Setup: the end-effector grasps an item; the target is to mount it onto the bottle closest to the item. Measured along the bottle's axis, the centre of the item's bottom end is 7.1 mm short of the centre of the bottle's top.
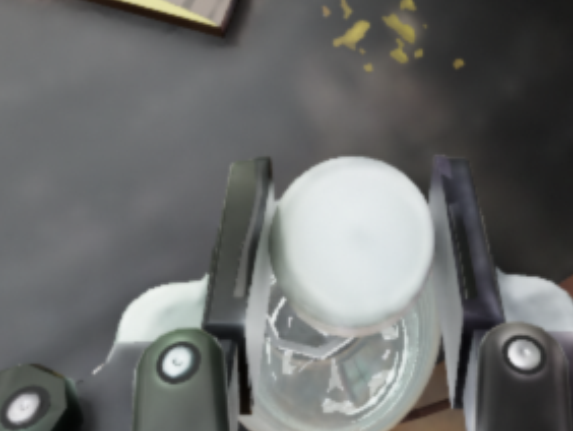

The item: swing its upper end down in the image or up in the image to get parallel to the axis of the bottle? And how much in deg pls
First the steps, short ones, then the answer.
Leading end at (352, 251)
10 mm back along its center line: (352, 238)
If it were straight, that would be at (353, 242)
The difference has a component of 3.9 px up in the image
At about 5.91 px/mm, that's 3.9 / 5.91 = 0.7 mm
Its upper end leans asin(0.7 / 10) = 4° that way, so its leading end points down in the image
Final answer: 4° down

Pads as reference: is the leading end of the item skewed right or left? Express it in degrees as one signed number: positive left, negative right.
-1

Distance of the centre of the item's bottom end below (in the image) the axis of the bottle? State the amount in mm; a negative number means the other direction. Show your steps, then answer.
Leading end at (352, 251), bottle at (312, 287)
Gap along the axis ≈ 7.1 mm
Pushed straight on, it lands at (352, 257)
Its miss has a component of 30.6 px up in the image
Scale that way ≈ 5.48 px/mm
Offset = 30.6 / 5.48 = 5.6 mm
Final answer: -5.6
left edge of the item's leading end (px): (273, 251)
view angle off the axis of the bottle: 7°
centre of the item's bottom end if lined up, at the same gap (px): (310, 283)
